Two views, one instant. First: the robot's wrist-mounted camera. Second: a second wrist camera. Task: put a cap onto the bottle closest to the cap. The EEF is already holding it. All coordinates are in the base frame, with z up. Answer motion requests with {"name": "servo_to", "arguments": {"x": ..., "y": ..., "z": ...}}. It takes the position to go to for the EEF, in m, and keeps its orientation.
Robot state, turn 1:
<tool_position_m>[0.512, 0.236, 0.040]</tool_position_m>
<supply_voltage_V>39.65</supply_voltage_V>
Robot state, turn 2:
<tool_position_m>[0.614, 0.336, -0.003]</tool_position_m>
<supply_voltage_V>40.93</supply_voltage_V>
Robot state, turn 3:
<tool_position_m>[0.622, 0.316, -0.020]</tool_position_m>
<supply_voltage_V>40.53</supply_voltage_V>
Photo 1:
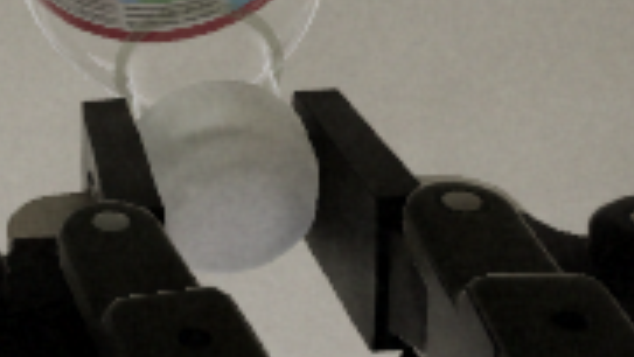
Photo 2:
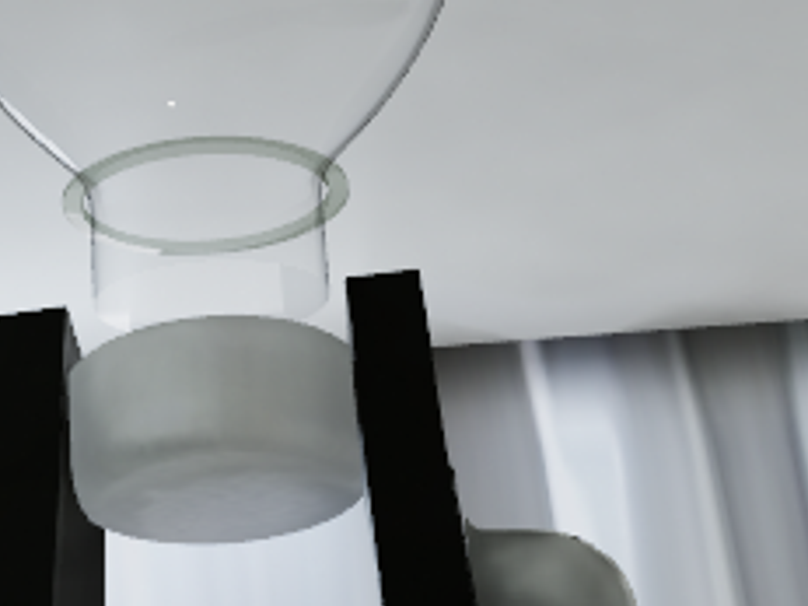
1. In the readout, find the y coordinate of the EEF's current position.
0.316 m
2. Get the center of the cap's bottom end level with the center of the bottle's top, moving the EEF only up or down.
{"name": "servo_to", "arguments": {"x": 0.622, "y": 0.316, "z": -0.027}}
